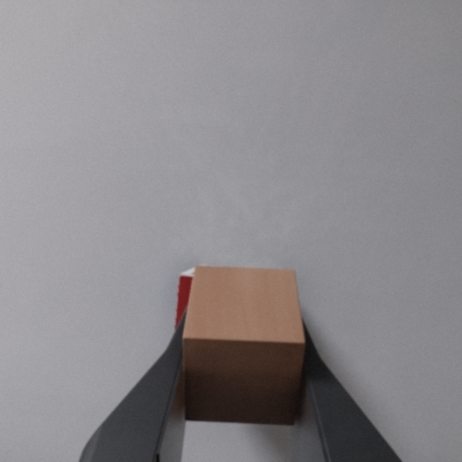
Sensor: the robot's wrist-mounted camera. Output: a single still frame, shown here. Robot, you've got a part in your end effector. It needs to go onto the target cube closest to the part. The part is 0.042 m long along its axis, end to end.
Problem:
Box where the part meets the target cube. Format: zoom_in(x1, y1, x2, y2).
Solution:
zoom_in(140, 100, 390, 350)
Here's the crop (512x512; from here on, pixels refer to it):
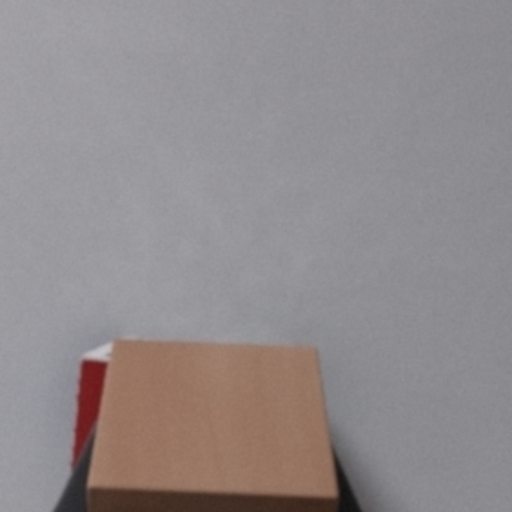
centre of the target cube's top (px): x=160, y=460
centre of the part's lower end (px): x=210, y=422
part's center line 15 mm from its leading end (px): x=209, y=472
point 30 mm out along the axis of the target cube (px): x=125, y=496
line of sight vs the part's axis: 38°
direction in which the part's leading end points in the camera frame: [0.03, -0.49, 0.87]
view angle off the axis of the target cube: 18°
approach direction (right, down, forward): [0.19, -0.04, 0.98]
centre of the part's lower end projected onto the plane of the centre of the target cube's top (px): x=221, y=410
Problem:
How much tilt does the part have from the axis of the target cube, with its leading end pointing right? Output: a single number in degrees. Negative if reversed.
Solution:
-8
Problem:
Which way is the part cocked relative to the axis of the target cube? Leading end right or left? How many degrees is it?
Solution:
8° left
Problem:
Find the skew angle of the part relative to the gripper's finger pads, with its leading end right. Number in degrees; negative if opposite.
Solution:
0
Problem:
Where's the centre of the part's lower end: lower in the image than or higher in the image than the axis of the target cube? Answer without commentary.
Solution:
higher
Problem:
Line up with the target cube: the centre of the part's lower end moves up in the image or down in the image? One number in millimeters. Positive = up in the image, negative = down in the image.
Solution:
-11.2
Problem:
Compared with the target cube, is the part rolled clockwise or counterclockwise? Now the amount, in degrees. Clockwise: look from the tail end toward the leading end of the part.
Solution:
1° counterclockwise
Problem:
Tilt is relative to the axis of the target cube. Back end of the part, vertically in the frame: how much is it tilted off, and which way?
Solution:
27°, down
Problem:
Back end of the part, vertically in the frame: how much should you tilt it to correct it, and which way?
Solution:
27°, up
